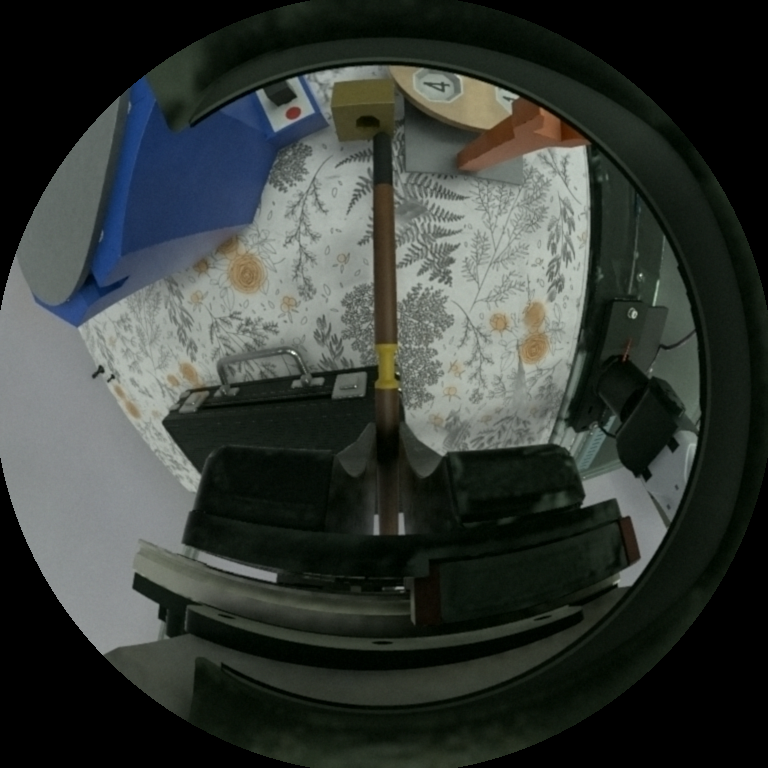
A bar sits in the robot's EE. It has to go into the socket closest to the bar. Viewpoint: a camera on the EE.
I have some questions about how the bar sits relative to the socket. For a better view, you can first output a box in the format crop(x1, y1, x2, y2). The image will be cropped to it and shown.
crop(340, 90, 440, 190)
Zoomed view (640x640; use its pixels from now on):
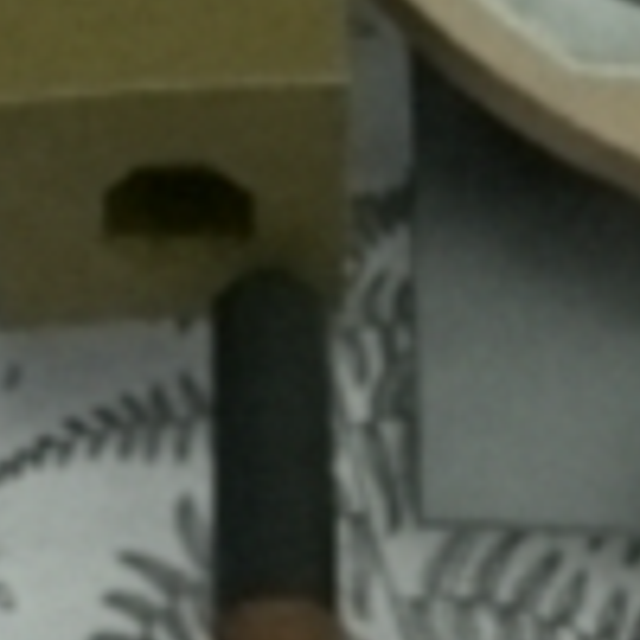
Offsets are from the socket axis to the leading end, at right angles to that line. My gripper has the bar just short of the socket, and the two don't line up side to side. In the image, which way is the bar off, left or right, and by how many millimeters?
Right, 9.4 mm
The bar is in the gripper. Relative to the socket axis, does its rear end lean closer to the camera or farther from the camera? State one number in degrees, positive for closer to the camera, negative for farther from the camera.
0
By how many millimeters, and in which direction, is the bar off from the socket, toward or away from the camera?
10.4 mm away from the camera
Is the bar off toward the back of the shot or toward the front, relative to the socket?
Toward the back
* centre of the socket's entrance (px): (175, 216)
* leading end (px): (269, 293)
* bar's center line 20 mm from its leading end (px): (272, 416)
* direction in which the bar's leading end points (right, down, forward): [-0.02, -1.00, -0.10]
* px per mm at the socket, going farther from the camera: 6.5
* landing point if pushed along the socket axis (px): (269, 280)
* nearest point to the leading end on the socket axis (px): (174, 229)
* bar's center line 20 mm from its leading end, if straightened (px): (273, 417)
